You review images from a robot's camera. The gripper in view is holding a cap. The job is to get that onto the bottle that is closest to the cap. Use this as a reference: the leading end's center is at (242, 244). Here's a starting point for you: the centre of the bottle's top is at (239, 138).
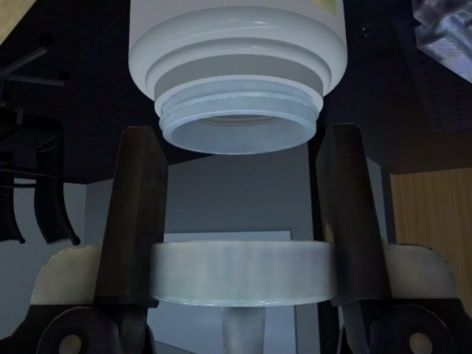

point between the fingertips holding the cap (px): (241, 141)
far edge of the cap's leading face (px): (242, 247)
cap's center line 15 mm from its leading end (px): (243, 316)
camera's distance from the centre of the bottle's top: 7.5 cm
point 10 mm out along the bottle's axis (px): (240, 181)
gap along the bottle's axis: 23.7 mm
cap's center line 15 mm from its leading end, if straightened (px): (244, 314)
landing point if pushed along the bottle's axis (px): (239, 142)

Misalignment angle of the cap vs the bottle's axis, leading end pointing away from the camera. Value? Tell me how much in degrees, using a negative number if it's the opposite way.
4.8

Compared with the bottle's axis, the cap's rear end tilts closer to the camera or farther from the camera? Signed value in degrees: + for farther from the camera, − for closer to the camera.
-4.8

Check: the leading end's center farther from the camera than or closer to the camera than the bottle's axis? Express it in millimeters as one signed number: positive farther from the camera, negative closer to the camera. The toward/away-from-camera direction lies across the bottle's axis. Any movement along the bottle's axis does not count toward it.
3.7

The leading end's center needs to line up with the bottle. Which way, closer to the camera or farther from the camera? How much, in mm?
3.7 mm closer

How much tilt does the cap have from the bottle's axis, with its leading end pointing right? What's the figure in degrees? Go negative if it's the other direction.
0.9
